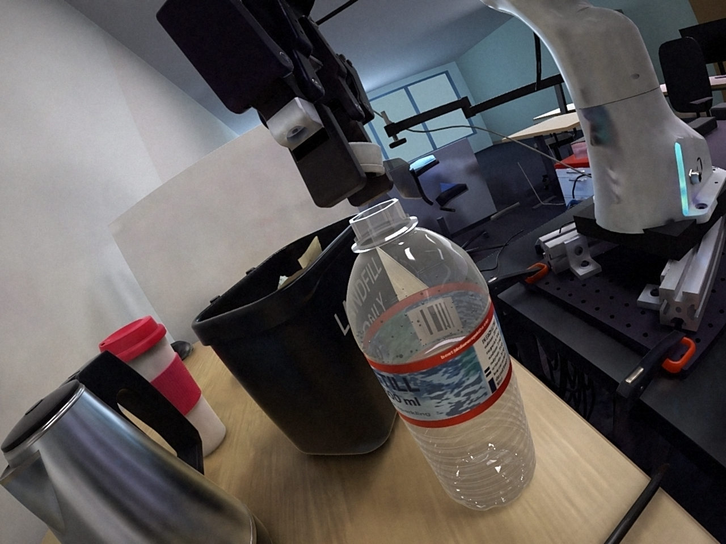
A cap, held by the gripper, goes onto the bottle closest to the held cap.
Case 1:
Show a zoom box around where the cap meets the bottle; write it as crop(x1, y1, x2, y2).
crop(300, 120, 430, 250)
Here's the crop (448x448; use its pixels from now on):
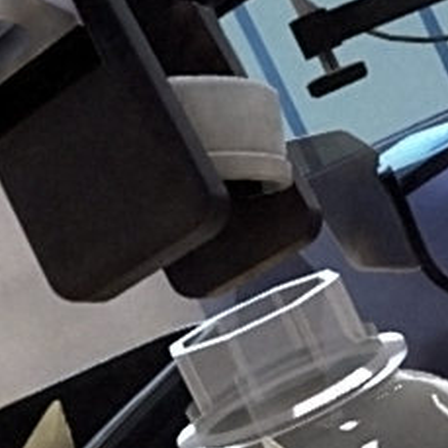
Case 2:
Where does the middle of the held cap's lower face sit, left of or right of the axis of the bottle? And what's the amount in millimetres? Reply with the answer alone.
2.0 mm left
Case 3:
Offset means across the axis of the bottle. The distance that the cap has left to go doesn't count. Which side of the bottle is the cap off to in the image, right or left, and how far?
Left, 2.0 mm
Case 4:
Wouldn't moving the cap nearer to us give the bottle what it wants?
Yes
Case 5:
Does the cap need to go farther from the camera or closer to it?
Closer to the camera, by 4.8 mm.
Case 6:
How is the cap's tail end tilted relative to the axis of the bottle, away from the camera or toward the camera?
Away
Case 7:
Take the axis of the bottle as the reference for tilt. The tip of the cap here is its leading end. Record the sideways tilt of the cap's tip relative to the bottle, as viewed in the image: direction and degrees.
Left, 21°
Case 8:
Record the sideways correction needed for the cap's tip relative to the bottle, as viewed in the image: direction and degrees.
Right, 21°
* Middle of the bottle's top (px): x=252, y=311
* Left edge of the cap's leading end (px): x=61, y=207
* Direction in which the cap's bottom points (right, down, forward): [0.09, 0.98, 0.16]
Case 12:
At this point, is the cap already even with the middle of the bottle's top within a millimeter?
No
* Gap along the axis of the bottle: 16.6 mm
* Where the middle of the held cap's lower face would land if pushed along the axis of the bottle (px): x=235, y=313
